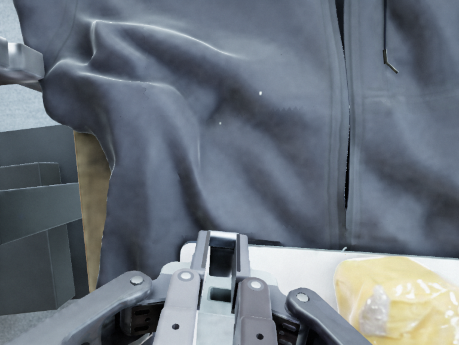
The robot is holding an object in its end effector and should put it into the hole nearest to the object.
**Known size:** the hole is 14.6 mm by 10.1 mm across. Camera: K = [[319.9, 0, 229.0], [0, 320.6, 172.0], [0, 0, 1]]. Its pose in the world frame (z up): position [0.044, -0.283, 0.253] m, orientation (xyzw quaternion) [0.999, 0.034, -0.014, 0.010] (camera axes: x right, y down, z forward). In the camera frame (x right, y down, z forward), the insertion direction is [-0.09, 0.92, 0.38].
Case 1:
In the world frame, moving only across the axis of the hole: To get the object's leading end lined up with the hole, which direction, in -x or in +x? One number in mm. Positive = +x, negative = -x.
2.1
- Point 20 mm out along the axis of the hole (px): [224, 266]
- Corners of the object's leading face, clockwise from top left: [209, 267], [232, 269], [231, 279], [208, 277]

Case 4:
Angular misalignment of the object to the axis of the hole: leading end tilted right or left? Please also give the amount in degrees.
1° right
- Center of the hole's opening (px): [222, 294]

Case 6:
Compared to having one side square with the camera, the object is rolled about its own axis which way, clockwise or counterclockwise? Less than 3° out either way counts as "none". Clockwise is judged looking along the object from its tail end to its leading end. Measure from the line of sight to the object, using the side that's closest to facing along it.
none

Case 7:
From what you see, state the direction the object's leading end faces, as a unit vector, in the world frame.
[-0.02, -0.95, -0.32]
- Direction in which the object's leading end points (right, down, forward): [-0.08, 0.94, 0.34]
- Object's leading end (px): [220, 273]

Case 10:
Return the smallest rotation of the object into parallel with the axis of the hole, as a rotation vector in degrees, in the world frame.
[2, 0, -1]
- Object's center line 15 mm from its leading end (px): [222, 250]
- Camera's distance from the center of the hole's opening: 20.0 cm
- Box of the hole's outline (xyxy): [208, 287, 235, 303]

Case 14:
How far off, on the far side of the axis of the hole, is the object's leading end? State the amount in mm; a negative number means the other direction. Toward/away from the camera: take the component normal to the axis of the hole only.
-0.1

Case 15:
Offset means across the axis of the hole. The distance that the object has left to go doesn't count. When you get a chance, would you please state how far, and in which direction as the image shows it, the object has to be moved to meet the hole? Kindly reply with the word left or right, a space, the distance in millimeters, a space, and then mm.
right 2.1 mm

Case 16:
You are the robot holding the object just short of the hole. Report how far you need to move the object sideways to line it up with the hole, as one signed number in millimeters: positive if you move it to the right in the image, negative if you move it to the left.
+2.1 mm
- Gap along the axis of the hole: 15.4 mm

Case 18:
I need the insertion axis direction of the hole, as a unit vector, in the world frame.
[-0.03, -0.93, -0.36]
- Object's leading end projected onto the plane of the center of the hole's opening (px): [218, 294]
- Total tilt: 2°
